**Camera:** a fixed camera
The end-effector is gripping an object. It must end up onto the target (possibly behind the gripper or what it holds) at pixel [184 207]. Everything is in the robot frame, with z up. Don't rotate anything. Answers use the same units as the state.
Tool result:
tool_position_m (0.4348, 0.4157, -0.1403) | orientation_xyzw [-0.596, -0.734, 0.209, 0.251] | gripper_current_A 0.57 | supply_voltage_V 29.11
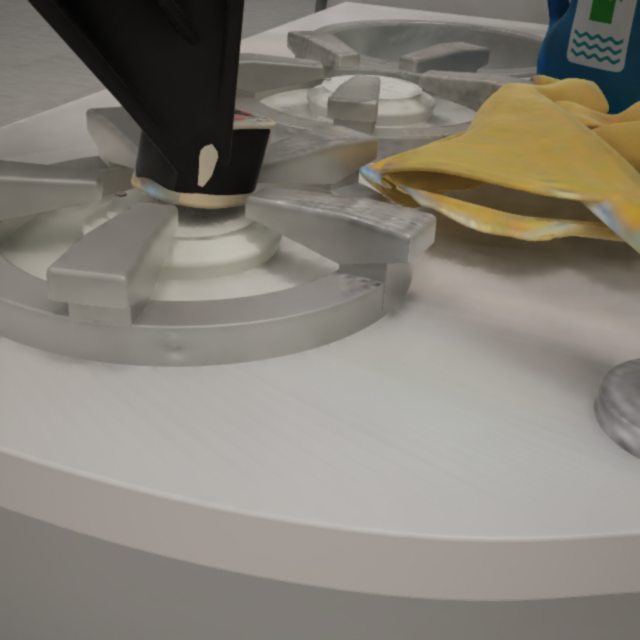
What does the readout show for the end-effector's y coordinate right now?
0.4157 m

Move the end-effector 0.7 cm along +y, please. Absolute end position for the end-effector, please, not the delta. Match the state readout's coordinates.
(0.4348, 0.4227, -0.1403)

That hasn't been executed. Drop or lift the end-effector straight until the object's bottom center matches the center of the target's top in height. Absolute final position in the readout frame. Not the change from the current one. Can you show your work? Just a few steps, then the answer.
Now at (0.4348, 0.4157, -0.1403)
Move by (0.0000, 0.0000, -0.0040)
x: 0.4348 + 0.0000 = 0.4348
y: 0.4157 + 0.0000 = 0.4157
z: -0.1403 - 0.0040 = -0.1443
Final answer: (0.4348, 0.4157, -0.1443)
